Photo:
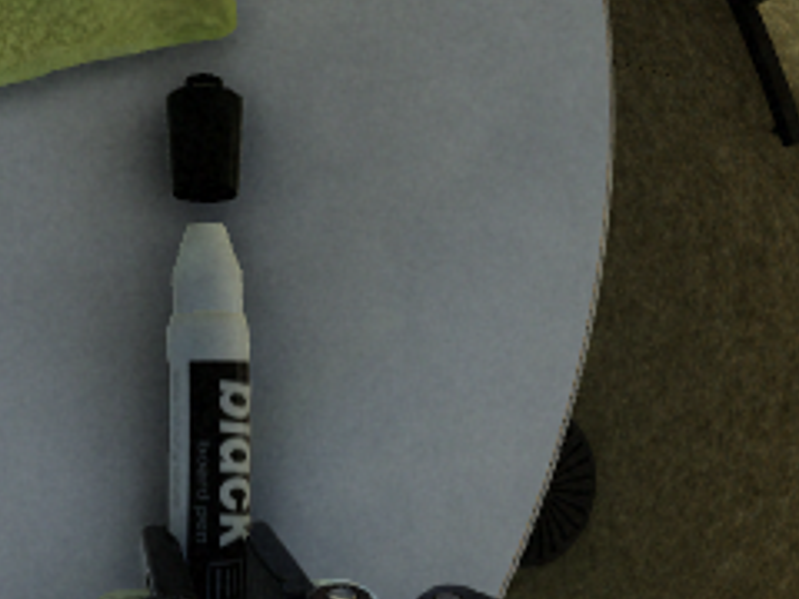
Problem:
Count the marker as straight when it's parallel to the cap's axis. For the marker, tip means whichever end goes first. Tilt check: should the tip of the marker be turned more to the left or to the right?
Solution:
right
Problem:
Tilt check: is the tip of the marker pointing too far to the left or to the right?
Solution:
left
